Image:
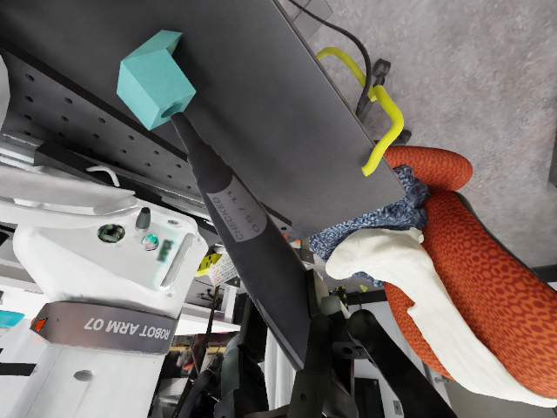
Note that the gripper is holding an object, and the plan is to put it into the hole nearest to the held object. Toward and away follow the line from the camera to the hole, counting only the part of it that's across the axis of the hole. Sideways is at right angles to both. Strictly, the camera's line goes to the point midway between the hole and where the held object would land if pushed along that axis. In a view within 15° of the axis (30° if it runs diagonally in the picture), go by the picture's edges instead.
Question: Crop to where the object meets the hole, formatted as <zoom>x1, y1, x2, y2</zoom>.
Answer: <zoom>130, 80, 230, 180</zoom>
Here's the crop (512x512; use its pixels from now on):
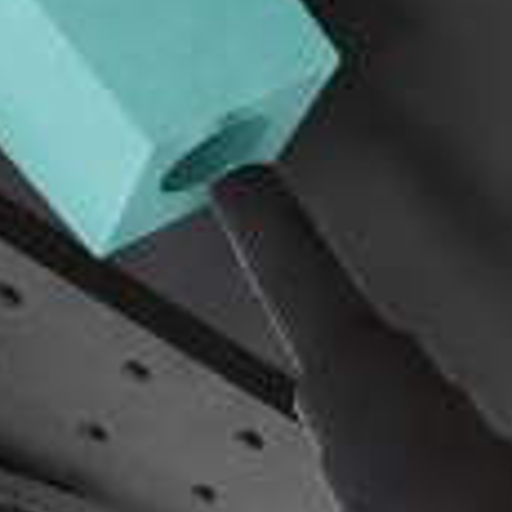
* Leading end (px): [245, 186]
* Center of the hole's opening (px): [216, 154]
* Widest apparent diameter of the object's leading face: 77 px
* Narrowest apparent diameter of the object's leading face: 40 px
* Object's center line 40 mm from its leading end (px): [401, 441]
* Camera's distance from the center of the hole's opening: 17.6 cm
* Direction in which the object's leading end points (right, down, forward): [-0.51, -0.86, -0.06]
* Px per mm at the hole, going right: 7.5
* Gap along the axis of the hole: 5 mm
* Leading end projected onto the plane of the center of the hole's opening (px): [219, 153]
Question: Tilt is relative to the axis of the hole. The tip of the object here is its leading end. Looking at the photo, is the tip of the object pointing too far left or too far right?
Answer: It's pointing too far right.
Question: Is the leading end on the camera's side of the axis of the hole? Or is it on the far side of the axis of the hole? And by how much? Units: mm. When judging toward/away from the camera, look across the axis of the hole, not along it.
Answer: Far side, 1 mm
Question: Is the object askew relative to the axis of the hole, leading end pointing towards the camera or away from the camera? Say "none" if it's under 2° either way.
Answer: Away
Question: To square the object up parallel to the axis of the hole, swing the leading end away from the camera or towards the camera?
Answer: Towards
